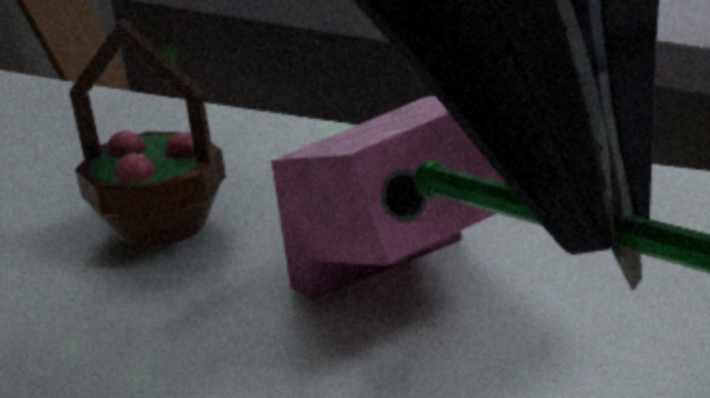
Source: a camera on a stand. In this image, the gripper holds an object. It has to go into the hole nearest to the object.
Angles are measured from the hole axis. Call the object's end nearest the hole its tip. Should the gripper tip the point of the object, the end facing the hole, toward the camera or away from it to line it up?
Away from it
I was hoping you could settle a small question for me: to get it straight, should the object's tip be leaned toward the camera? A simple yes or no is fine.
No
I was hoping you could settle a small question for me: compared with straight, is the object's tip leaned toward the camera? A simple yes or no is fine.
Yes
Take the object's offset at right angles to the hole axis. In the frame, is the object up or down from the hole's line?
It's up from the line in the frame.
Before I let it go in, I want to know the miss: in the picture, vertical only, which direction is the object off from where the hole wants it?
Up
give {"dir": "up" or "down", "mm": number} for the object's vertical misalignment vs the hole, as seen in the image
{"dir": "up", "mm": 3}
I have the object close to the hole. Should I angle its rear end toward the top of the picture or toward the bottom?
Top
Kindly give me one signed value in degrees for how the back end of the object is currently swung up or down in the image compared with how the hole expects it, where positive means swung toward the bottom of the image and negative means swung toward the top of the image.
+9.3°
